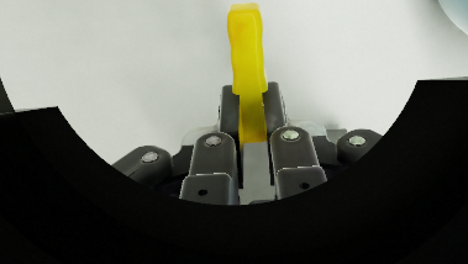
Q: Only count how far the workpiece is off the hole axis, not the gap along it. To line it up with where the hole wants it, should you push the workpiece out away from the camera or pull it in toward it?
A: Pull in

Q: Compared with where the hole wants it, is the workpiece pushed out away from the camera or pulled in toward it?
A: Pushed out

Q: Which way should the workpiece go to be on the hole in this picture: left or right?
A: right

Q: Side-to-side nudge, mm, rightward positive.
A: 2 mm
